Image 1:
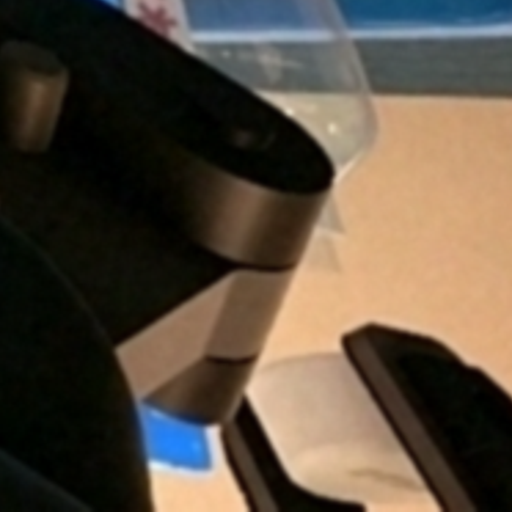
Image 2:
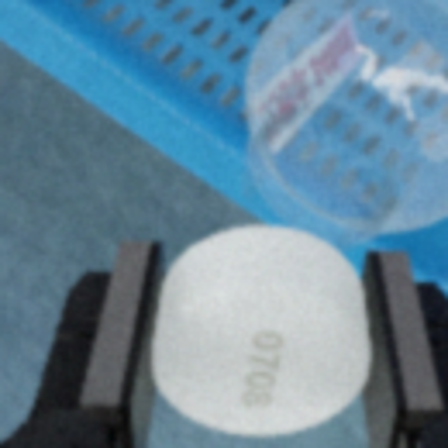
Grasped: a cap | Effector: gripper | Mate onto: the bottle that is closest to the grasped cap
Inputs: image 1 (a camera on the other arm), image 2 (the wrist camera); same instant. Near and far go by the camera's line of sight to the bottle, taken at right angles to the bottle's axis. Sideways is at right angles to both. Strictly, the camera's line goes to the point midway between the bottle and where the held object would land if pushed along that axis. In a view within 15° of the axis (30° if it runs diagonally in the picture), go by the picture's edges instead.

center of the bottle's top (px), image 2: (310, 193)
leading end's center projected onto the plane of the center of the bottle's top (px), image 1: (302, 270)
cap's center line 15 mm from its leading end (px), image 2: (262, 363)
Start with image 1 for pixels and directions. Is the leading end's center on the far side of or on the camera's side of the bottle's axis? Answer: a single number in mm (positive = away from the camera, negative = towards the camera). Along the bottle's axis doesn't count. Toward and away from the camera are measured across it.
7
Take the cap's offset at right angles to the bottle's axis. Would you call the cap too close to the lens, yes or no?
No
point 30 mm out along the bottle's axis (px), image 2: (240, 288)
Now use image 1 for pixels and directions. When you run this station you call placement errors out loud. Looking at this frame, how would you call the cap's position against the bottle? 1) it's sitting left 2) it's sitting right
2
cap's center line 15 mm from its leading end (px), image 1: (387, 470)
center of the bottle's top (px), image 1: (260, 260)
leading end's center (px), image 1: (334, 380)
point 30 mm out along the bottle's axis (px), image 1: (303, 425)
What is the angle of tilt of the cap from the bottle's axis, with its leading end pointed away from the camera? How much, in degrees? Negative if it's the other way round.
17
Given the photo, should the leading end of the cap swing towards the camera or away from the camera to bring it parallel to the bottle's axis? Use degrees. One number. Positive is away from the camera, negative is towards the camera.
-17
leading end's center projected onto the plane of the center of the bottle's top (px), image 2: (306, 237)
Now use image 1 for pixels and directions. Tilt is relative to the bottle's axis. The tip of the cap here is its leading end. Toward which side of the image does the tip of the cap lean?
Left
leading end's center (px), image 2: (263, 300)
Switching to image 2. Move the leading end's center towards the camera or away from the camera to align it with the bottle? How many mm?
towards, 10 mm
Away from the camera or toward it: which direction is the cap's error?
Away from the camera.
